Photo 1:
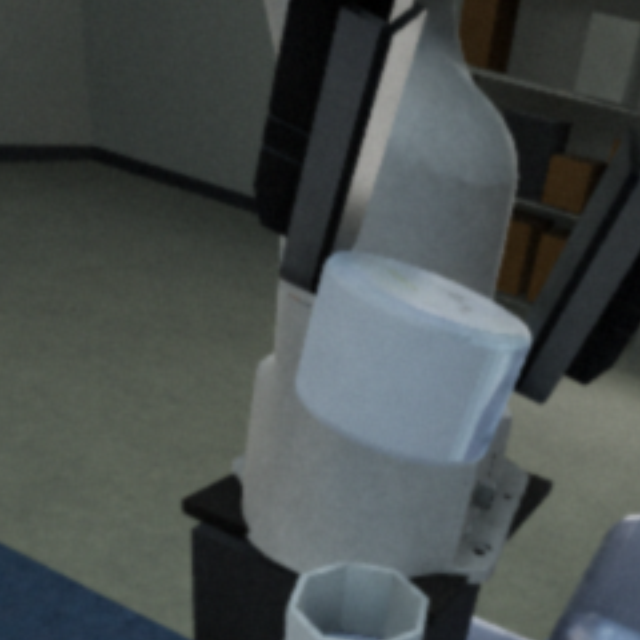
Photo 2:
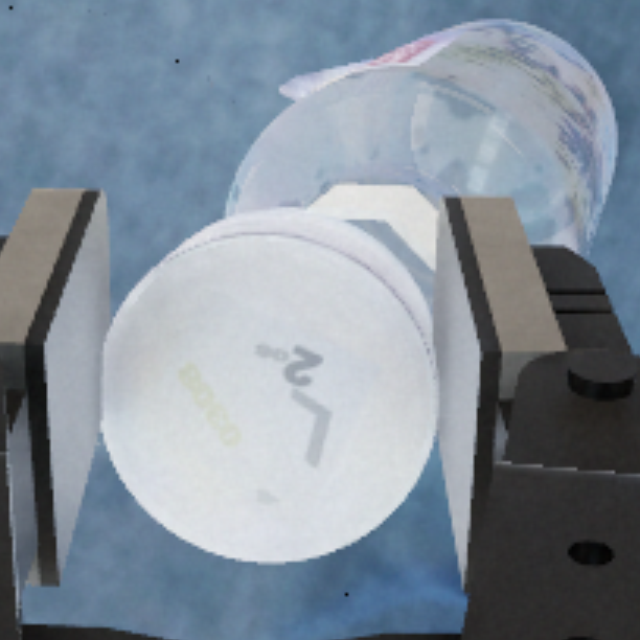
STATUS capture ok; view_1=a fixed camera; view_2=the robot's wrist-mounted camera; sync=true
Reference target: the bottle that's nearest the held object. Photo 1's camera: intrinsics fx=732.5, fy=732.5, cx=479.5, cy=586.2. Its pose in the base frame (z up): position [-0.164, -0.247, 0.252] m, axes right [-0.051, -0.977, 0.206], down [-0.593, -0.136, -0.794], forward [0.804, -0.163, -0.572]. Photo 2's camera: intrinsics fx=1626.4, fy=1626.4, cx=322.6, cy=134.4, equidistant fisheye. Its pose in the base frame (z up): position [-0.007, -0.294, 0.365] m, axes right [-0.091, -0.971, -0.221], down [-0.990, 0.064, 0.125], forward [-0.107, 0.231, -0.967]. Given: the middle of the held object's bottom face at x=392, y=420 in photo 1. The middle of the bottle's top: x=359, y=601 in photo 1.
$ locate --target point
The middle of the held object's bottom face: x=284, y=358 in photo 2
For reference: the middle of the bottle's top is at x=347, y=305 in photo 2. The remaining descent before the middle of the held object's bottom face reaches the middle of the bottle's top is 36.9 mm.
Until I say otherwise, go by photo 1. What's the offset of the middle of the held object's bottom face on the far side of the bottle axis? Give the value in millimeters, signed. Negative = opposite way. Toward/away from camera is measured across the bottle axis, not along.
3

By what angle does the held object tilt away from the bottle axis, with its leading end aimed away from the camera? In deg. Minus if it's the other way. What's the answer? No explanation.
-3

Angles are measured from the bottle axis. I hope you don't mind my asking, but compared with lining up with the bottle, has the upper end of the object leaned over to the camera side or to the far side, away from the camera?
Far side
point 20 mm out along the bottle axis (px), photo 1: x=372, y=513
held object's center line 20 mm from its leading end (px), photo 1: x=431, y=301
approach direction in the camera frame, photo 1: [-0.21, 0.79, 0.57]
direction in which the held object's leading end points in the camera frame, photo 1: [-0.36, 0.79, 0.50]
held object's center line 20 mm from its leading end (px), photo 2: x=266, y=399
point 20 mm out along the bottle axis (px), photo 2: x=312, y=343
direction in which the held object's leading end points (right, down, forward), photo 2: [0.07, -0.06, 1.00]
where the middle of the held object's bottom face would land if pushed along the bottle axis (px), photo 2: x=354, y=285
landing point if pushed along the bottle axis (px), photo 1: x=366, y=594
